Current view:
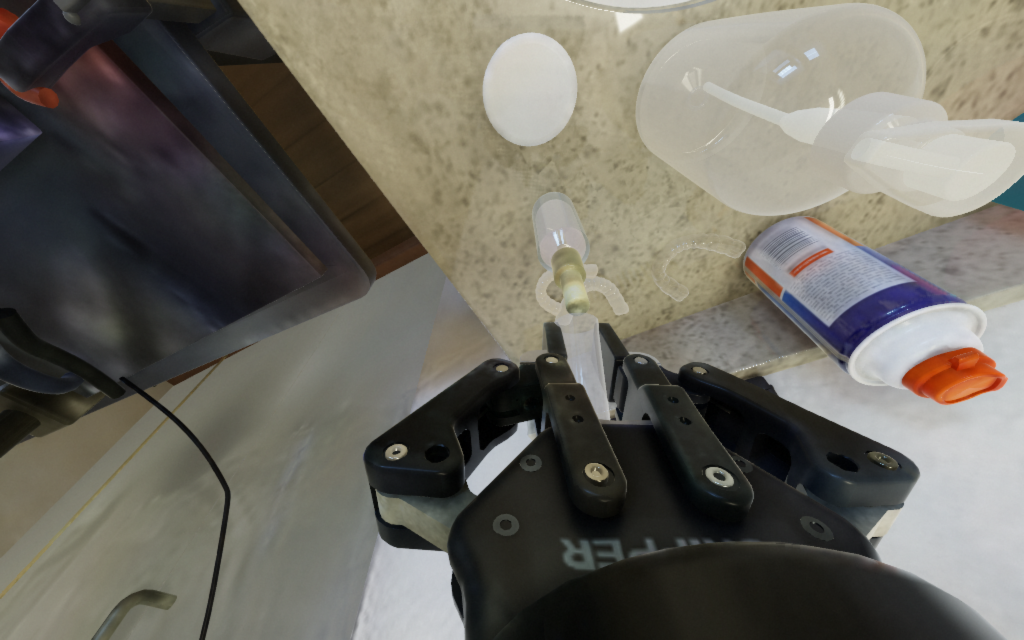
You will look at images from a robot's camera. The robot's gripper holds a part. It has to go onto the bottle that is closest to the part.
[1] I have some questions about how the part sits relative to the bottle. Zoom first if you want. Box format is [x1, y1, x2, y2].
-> [510, 270, 640, 400]
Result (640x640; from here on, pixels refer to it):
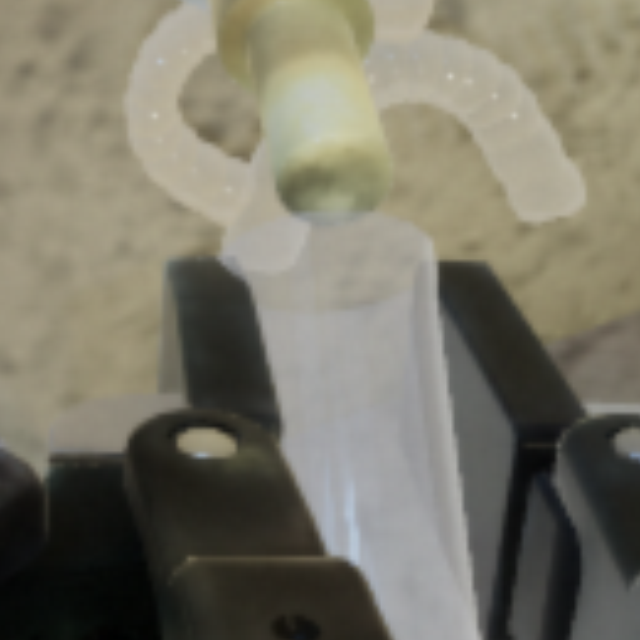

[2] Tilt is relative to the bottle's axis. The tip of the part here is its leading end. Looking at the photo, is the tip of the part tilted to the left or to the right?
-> To the right.

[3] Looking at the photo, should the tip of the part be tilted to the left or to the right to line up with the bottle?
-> To the left.

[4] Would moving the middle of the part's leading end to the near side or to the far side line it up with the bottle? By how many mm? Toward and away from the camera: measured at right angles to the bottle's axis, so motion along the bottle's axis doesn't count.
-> near side, 2 mm

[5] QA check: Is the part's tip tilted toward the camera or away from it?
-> The tip is tilted 21° toward the camera.
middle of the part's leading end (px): (324, 264)
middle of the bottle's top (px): (336, 185)
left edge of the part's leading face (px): (217, 277)
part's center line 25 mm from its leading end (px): (347, 502)
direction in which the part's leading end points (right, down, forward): [0.01, -0.87, 0.50]
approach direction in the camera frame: [0.00, -0.62, 0.78]
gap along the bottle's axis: 9 mm
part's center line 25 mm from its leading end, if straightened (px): (367, 444)
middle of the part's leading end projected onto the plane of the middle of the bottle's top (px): (310, 207)
